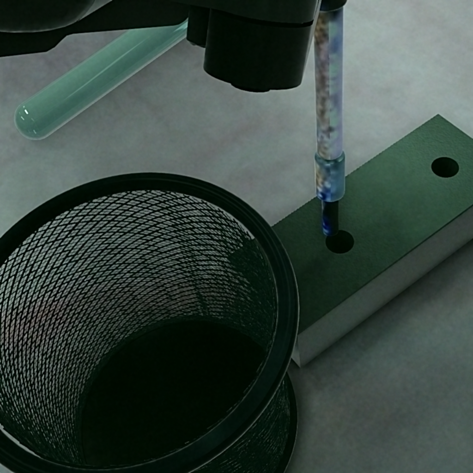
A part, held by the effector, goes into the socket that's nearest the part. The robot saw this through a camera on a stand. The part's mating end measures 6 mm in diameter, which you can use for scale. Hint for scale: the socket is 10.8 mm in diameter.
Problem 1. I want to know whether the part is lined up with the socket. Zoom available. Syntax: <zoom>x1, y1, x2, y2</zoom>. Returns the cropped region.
<zoom>270, 140, 400, 270</zoom>
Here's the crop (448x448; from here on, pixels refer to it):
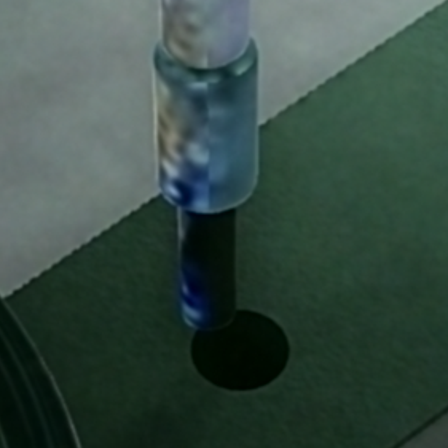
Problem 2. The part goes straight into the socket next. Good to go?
Not yet. Tilt the part's upper end 10° closer to the camera, pivoting on its bottom. Move the part 0.0034 m right. Then slide it straight in.
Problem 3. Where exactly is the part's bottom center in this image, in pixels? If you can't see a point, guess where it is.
(208, 315)
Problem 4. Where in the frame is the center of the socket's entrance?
(239, 349)
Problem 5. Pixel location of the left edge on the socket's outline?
(190, 349)
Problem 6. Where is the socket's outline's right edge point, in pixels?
(289, 350)
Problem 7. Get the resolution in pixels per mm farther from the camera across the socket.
7.5
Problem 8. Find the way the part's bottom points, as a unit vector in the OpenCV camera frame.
[0.11, 0.70, 0.71]
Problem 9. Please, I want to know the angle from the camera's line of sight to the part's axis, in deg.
45
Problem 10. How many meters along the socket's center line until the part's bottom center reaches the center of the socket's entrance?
0.0073 m
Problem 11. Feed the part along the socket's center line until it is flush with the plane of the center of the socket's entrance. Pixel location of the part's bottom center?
(208, 352)
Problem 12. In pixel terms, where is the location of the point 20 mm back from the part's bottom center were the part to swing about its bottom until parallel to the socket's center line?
(208, 204)
